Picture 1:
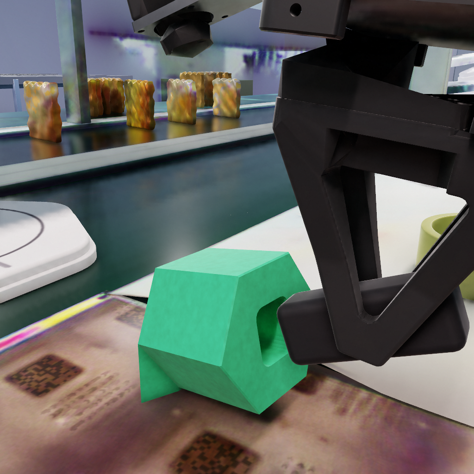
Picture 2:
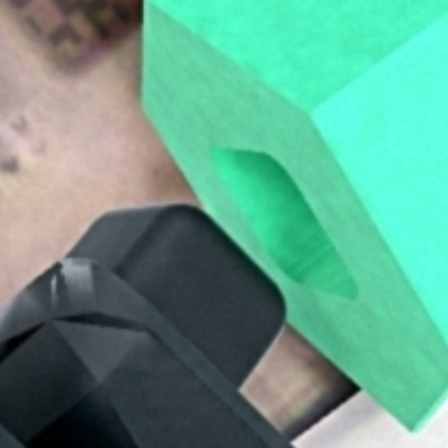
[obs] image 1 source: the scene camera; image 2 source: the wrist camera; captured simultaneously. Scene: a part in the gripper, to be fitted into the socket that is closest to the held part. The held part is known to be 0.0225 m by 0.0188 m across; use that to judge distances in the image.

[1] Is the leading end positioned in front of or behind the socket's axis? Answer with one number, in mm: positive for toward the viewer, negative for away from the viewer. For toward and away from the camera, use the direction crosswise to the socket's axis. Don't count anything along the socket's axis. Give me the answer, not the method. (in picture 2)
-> +5
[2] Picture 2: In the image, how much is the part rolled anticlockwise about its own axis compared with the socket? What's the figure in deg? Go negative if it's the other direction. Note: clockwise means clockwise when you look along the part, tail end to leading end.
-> 0
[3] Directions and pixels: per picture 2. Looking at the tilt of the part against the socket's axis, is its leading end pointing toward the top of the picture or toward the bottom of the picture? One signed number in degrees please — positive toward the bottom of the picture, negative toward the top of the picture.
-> -15
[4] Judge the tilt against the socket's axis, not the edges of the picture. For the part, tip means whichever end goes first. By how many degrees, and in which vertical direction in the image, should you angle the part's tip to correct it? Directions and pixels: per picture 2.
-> 15° down
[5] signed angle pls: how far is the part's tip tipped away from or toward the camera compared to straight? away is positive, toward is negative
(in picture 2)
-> +7°
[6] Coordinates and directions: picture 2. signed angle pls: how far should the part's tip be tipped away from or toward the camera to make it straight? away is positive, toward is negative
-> -7°
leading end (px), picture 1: (290, 329)
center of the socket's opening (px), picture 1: (275, 330)
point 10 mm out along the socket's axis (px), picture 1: (297, 334)
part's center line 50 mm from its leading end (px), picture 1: (435, 309)
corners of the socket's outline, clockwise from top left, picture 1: (254, 311), (286, 293), (294, 348), (264, 370)
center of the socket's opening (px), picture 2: (281, 220)
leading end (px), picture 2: (204, 248)
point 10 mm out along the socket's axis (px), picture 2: (212, 272)
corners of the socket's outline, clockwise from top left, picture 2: (201, 145), (277, 153), (370, 305), (284, 278)
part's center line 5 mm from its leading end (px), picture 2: (177, 283)
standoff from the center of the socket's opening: 10 mm
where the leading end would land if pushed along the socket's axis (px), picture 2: (277, 194)
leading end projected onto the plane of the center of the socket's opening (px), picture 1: (267, 325)
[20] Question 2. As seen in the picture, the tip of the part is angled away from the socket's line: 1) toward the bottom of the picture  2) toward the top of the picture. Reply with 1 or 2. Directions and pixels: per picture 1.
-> 1
